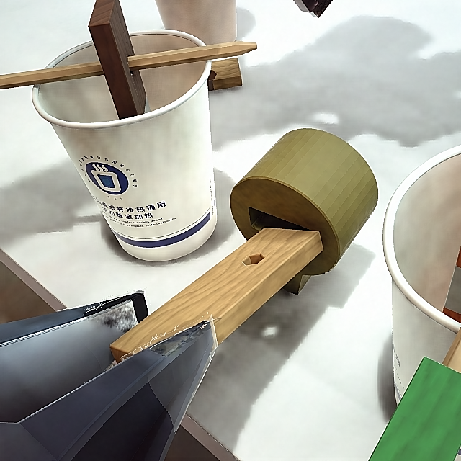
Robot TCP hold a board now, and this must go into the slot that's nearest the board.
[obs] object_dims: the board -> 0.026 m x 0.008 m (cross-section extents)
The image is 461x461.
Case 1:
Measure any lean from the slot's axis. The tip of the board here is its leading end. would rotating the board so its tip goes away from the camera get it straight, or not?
no

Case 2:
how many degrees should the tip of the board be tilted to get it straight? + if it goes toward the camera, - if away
+10°

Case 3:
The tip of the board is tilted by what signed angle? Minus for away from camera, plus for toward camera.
-10°

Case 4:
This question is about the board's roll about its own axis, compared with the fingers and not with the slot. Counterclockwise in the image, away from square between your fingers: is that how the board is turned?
Yes

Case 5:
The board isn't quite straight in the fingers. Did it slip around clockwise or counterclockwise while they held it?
It slipped around counterclockwise, 7 degrees.

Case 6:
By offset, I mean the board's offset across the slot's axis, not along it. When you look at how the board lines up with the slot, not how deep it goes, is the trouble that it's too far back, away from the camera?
No

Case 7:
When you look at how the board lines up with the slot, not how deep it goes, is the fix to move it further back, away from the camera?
Yes

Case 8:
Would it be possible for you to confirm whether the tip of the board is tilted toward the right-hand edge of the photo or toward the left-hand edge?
It is tilted toward the right-hand edge.

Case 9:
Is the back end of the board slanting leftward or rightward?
It slants leftward.

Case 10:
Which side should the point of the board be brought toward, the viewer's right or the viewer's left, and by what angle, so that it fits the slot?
The viewer's left, 9°

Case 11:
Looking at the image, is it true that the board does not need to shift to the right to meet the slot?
Yes

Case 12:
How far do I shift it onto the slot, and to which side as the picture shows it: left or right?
6 mm to the left

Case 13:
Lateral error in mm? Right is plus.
6 mm

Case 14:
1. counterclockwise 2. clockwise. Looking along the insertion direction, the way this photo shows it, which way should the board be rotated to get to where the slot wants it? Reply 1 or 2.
2
